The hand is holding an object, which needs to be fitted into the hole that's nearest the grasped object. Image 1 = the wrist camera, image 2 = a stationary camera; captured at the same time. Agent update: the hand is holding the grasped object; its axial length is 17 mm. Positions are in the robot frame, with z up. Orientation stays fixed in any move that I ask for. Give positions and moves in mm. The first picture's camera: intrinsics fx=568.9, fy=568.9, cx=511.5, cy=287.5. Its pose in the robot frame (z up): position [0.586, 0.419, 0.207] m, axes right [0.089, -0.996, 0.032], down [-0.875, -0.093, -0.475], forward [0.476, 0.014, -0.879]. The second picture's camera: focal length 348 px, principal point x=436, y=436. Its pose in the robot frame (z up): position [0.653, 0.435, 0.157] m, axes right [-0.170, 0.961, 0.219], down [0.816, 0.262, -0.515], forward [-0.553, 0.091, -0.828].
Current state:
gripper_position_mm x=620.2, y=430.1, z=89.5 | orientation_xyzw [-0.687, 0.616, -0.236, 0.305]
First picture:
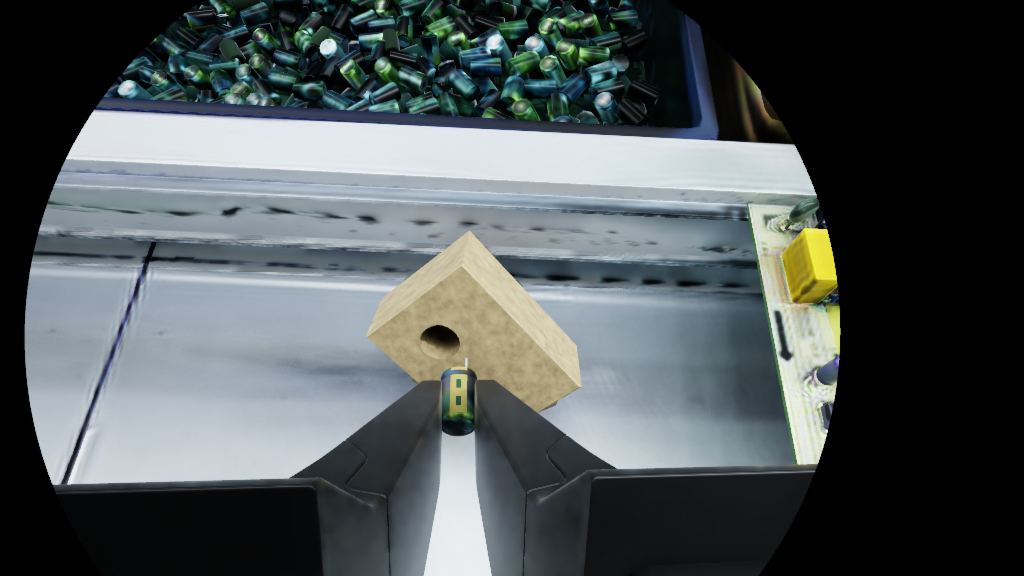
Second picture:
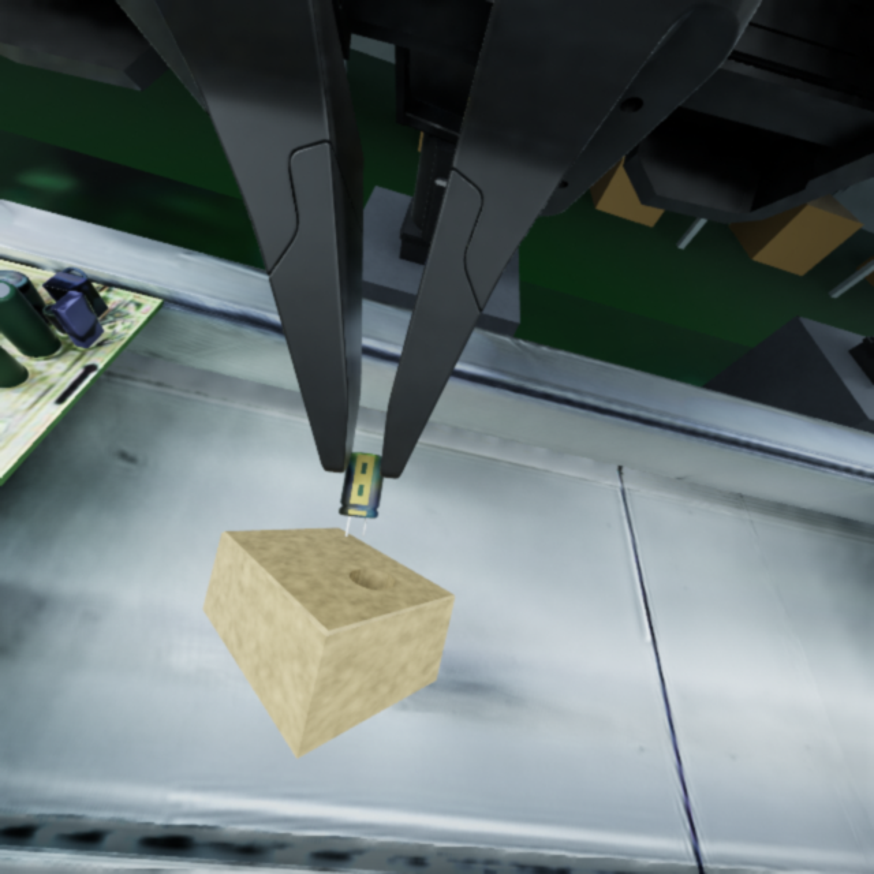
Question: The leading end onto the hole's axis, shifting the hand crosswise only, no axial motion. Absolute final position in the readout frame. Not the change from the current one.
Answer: x=619.9, y=435.8, z=89.5
